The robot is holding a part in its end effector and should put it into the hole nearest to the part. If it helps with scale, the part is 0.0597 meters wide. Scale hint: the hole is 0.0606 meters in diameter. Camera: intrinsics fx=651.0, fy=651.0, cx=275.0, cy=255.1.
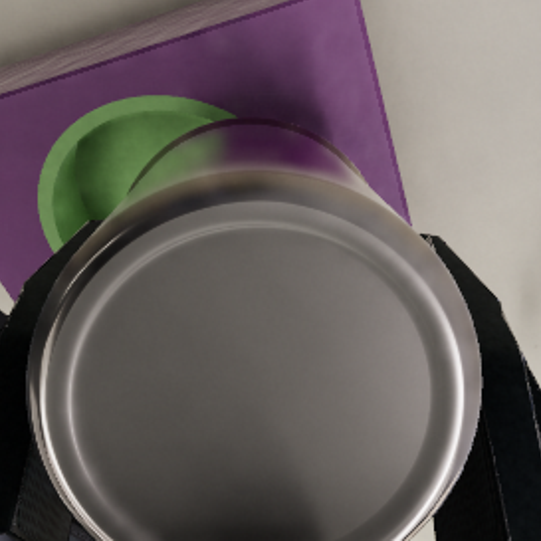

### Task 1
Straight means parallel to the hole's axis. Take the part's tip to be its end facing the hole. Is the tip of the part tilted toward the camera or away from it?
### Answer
away
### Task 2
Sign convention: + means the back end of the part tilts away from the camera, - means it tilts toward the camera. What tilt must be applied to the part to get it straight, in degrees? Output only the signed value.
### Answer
+23
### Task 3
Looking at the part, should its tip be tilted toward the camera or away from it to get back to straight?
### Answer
toward
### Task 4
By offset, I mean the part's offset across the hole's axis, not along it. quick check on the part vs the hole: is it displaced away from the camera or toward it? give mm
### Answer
toward the camera, 11.0 mm
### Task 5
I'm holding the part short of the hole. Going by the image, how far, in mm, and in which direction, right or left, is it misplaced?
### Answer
20.0 mm, right
